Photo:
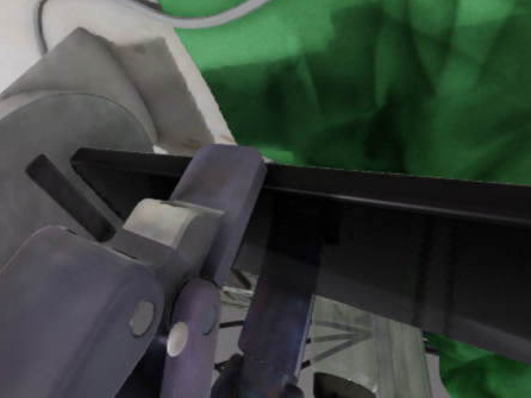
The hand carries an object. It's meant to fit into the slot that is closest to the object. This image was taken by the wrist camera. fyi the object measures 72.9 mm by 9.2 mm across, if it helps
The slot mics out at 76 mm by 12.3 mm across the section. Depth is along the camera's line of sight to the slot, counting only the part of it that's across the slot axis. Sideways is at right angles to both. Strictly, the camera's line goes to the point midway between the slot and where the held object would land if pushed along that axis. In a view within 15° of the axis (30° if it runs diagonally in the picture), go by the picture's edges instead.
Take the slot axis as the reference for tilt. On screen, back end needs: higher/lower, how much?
Lower, 8°
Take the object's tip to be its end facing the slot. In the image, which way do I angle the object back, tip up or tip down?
Tip up
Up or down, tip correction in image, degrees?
Up 8°
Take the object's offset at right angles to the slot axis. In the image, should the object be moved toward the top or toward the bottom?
Bottom
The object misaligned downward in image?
No
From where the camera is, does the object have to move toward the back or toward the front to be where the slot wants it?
front
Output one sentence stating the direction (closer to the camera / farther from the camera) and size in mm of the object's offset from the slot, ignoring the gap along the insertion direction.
The object is 1.8 mm farther from the camera.
